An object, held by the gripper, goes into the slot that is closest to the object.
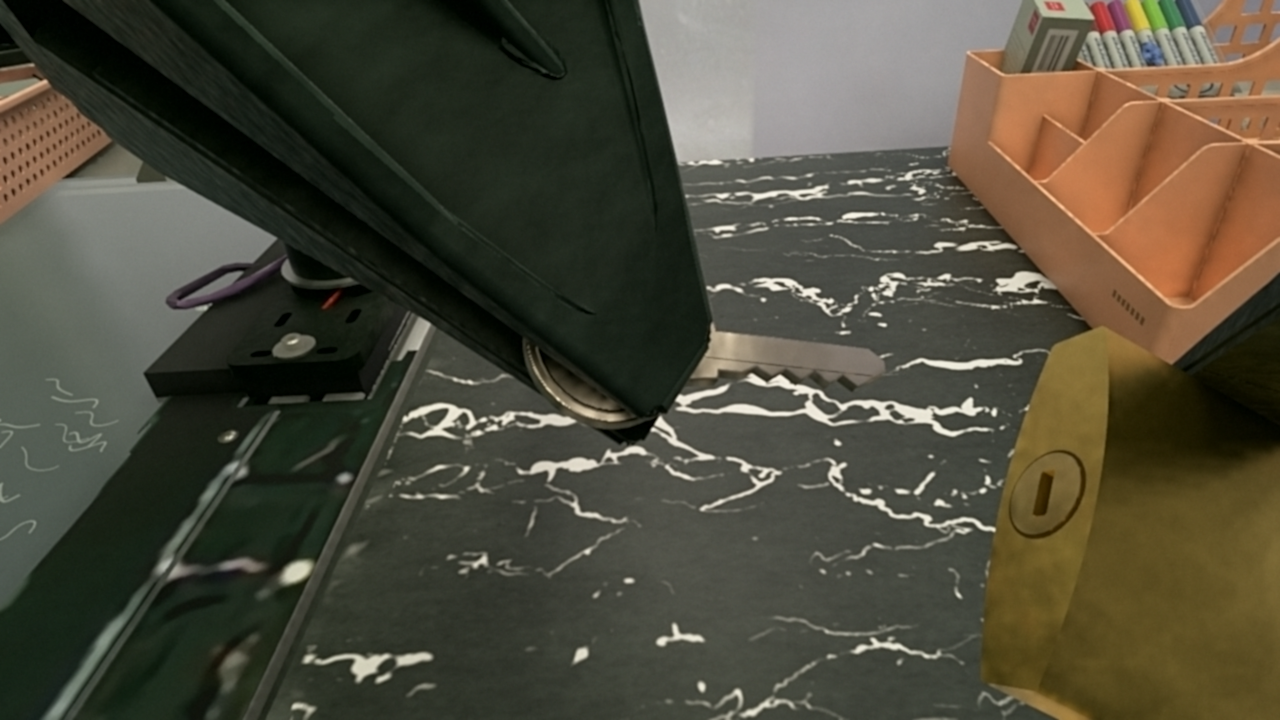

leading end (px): (881, 368)
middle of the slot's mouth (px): (1043, 493)
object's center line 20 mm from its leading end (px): (720, 350)
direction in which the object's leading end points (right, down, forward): [0.97, 0.10, 0.23]
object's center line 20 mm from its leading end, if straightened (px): (732, 290)
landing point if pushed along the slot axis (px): (1066, 465)
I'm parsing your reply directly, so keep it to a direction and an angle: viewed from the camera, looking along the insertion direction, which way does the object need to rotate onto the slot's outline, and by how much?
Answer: clockwise 12°
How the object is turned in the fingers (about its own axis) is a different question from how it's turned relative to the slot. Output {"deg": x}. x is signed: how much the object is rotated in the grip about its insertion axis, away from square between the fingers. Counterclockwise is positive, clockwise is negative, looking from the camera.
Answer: {"deg": 15}
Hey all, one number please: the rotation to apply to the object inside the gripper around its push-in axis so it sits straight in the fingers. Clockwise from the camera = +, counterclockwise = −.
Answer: 15°
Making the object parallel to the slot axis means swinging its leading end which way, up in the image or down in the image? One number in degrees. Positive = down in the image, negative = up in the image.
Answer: 19
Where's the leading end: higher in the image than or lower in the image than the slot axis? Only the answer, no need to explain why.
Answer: higher
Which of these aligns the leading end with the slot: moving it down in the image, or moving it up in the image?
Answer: down
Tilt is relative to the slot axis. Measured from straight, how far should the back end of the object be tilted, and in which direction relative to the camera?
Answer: 10°, away from the camera
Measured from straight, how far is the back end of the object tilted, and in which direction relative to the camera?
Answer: 10°, toward the camera
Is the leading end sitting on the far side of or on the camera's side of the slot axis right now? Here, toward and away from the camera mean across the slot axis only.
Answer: camera's side
